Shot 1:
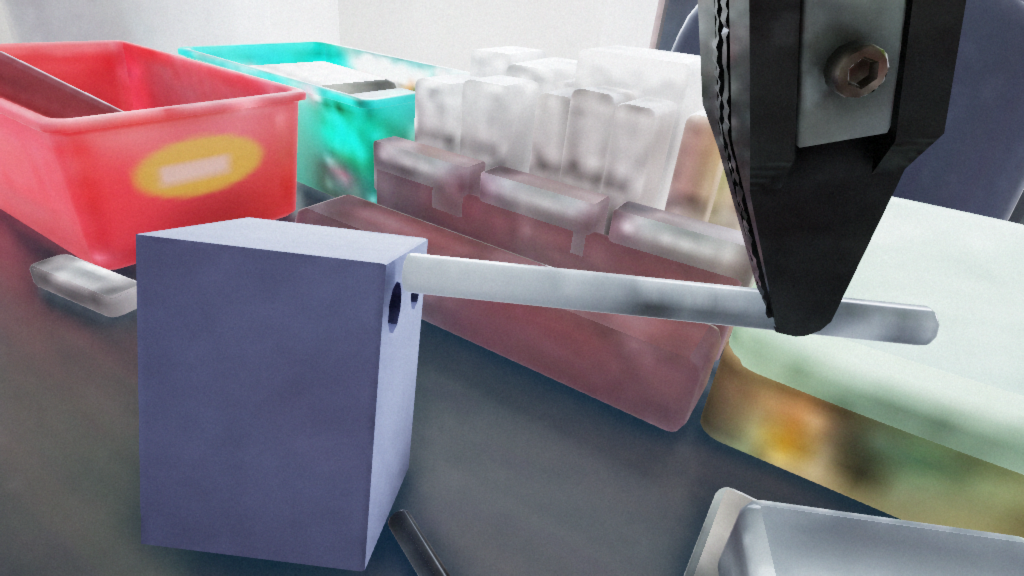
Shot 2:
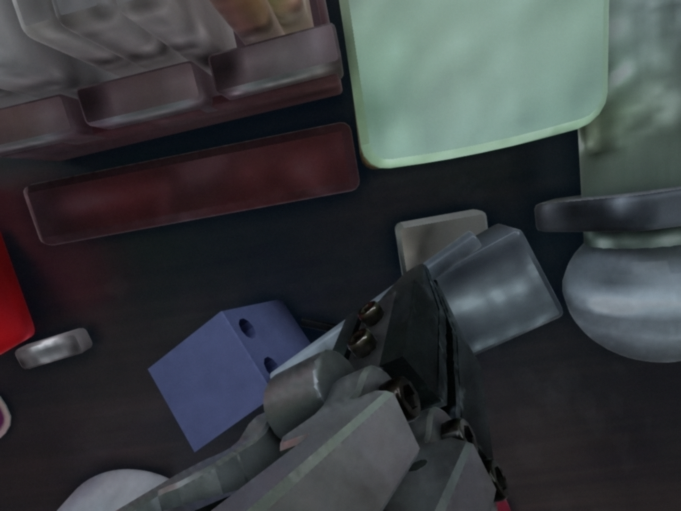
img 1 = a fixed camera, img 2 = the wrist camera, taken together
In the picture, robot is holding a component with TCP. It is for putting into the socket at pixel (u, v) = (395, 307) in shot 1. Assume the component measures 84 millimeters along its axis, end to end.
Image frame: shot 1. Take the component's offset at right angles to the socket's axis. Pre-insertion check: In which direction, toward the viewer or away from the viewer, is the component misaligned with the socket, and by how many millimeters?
Toward the viewer, 6.1 mm
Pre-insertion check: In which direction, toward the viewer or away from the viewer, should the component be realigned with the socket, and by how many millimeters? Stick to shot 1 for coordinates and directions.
Away from the viewer, 6.1 mm
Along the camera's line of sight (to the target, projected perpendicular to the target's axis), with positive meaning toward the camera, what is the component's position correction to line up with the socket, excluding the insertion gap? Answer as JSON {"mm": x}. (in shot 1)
{"mm": -6.1}
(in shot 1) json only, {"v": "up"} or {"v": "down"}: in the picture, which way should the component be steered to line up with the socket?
{"v": "down"}
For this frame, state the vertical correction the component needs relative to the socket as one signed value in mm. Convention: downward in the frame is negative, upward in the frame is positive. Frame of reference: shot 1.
-6.1 mm
